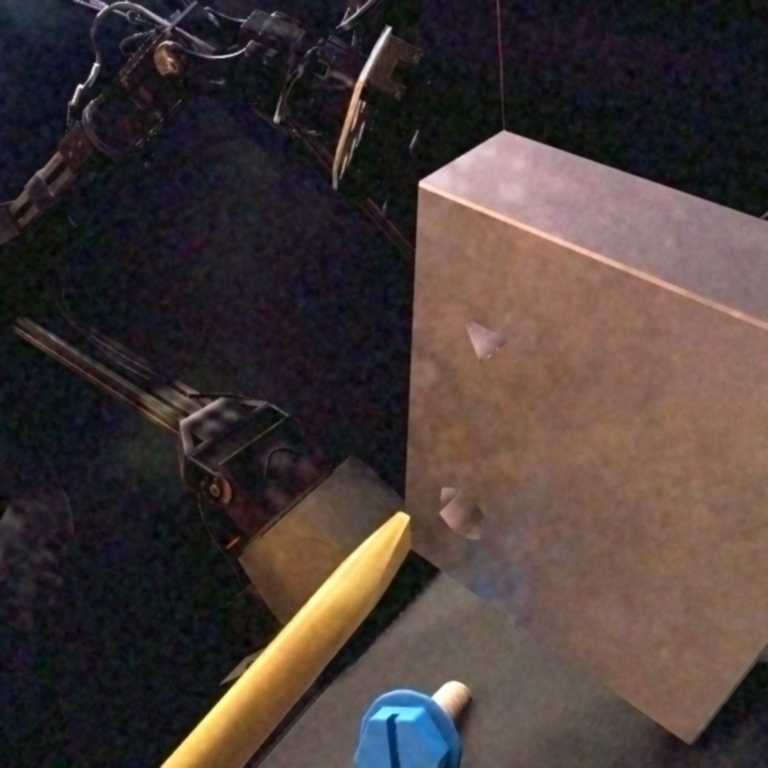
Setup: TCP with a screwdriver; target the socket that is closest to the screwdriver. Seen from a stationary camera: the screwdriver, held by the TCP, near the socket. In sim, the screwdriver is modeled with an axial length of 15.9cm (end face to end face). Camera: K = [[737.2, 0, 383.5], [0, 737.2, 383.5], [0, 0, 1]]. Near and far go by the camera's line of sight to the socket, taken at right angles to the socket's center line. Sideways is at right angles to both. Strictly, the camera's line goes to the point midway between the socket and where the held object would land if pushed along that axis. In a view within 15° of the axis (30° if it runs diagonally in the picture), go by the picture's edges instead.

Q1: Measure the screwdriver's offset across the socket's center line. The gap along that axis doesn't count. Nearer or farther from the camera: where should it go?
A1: nearer

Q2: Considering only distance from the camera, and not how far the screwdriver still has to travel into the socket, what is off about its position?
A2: It is too far from the camera

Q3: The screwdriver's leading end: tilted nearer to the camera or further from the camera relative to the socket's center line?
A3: Nearer
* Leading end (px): x=406, y=528
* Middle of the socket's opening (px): x=460, y=513
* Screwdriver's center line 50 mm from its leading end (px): x=251, y=709
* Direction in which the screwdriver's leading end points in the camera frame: [0.61, -0.60, 0.51]
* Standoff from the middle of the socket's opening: 10.5 mm
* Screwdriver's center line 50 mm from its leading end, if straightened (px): x=241, y=695
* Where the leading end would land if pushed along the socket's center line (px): x=434, y=499
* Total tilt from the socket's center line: 5 degrees
